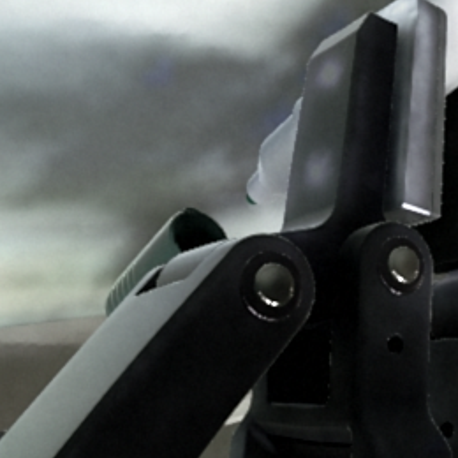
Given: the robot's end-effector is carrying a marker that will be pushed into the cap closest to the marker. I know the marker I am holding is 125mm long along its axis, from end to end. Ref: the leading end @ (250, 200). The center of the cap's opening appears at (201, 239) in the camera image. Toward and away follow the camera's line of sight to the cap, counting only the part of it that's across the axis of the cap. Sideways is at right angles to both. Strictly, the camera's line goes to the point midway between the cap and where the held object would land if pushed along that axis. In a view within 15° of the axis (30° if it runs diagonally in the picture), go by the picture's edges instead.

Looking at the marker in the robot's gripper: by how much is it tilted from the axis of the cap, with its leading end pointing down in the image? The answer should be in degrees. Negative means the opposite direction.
-2
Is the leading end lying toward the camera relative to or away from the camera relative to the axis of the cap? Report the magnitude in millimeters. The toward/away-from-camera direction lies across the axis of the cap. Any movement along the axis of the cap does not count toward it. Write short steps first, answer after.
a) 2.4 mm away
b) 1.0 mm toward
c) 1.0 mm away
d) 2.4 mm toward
Leading end at (250, 200), cap at (201, 239)
Gap along the axis ≈ 18.0 mm
Pushed straight in, it lands at (211, 239)
Its miss has a component of 7.1 px away from the camera
Scale that way ≈ 2.9 px/mm
Offset = 7.1 / 2.9 = 2.4 mm
Answer: a
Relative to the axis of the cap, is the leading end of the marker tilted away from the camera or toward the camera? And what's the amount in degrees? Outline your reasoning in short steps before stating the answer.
If it were straight, the marker would be seen about 49° from end-on
It's seen about 43° from end-on
Its rear end leans 49 - 43 = 6° toward the camera, so its leading end points away from the camera
Answer: 6 degrees away
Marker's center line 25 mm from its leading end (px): (313, 144)
